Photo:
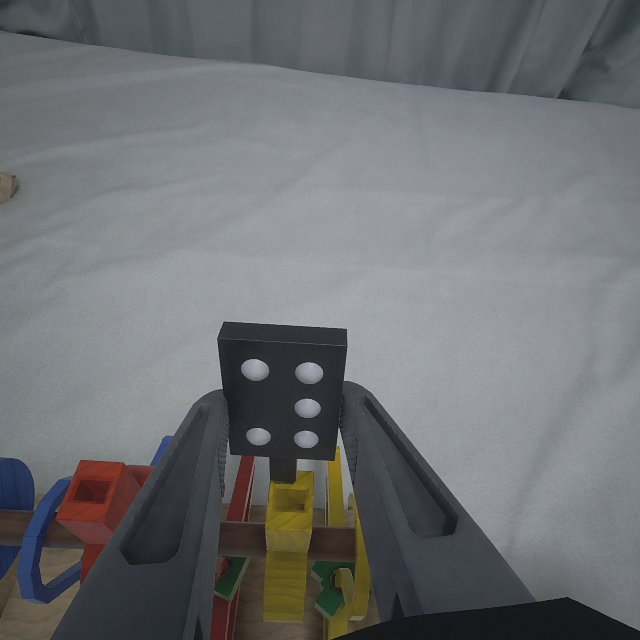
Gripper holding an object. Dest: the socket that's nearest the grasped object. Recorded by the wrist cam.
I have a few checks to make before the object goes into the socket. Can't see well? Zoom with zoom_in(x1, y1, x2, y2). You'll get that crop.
zoom_in(200, 420, 320, 540)
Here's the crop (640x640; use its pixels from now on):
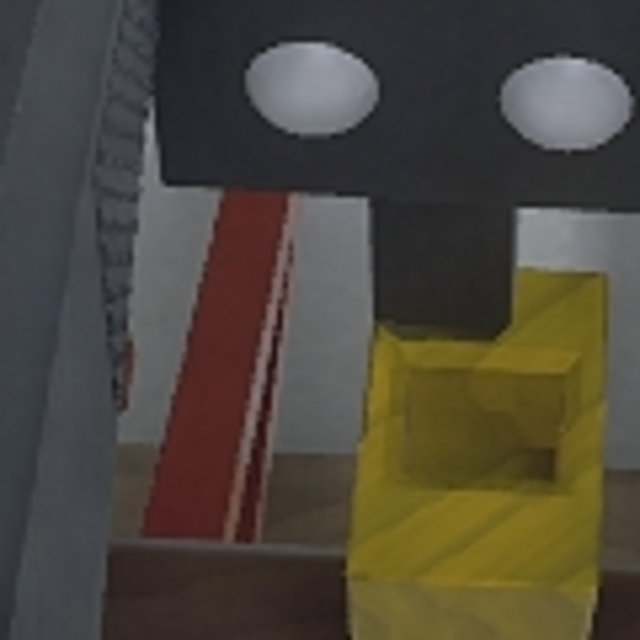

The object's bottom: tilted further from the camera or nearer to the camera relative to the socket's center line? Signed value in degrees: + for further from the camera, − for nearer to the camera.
-14

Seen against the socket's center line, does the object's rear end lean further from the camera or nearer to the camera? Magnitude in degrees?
14° further

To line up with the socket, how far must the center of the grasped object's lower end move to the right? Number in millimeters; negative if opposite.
2.4

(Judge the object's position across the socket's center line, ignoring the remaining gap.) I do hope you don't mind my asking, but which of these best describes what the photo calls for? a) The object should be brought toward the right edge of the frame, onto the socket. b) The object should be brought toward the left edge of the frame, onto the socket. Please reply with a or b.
a

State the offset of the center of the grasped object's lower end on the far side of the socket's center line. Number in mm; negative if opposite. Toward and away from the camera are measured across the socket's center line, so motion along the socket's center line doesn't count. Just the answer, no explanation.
4.8

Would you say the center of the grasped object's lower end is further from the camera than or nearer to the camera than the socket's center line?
further

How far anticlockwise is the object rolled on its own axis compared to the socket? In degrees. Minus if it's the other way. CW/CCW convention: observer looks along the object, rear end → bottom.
-1

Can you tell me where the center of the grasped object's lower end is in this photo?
(446, 318)

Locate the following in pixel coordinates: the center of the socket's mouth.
(483, 417)

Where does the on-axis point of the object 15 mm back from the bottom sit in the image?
(446, 152)

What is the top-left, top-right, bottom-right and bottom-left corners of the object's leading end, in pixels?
(390, 285), (508, 292), (503, 352), (382, 345)

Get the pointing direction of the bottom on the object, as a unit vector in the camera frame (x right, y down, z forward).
[-0.05, 0.82, 0.57]

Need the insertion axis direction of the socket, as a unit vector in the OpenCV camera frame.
[-0.07, 0.66, 0.74]

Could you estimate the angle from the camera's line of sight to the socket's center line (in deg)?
19

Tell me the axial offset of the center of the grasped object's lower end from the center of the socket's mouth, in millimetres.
2.4

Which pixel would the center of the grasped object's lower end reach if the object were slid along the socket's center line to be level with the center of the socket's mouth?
(445, 334)

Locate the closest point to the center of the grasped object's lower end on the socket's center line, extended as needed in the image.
(484, 402)

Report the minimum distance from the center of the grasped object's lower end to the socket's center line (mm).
5.3

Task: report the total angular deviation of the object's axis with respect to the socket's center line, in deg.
14
